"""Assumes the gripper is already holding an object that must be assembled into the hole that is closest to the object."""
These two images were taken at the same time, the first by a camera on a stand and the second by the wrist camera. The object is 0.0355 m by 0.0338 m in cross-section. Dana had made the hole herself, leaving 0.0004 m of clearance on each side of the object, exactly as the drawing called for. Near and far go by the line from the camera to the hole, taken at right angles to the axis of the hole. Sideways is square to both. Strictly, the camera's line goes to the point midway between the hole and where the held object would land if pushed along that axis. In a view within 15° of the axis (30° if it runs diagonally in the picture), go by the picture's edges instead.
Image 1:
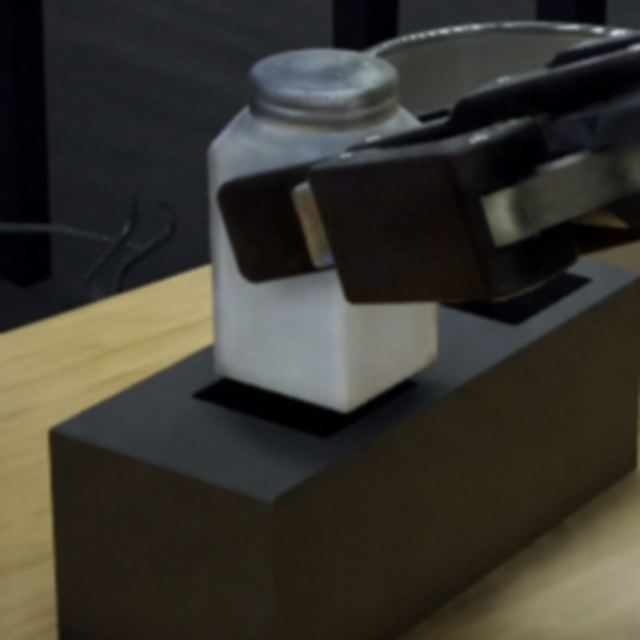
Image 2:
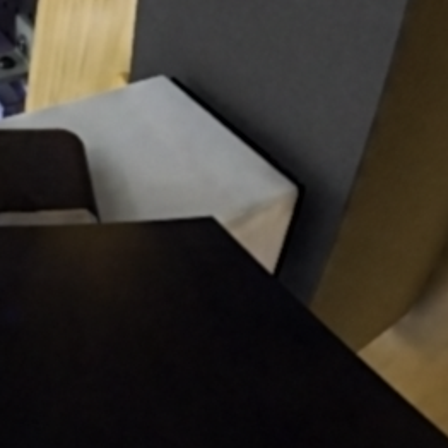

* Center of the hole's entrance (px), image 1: (305, 389)
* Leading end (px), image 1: (326, 367)
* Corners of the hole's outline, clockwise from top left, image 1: (188, 396), (286, 343), (420, 383), (326, 439)
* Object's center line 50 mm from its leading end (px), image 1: (324, 147)
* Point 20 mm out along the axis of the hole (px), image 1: (305, 303)
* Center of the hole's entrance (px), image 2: (217, 199)
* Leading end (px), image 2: (210, 201)
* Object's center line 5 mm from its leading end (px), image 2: (187, 211)
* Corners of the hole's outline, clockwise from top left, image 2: (170, 74), (307, 184), (262, 320), (152, 208)
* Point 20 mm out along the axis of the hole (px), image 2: (126, 237)
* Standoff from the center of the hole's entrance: 4.6 mm
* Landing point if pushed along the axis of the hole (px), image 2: (230, 192)
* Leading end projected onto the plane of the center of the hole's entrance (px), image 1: (326, 386)
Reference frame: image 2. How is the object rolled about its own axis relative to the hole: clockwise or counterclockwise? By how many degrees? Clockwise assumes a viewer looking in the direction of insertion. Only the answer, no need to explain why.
0°
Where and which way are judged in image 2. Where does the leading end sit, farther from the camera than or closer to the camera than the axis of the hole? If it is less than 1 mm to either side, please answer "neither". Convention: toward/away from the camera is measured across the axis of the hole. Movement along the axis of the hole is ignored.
Closer
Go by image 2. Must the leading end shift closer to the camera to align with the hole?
No
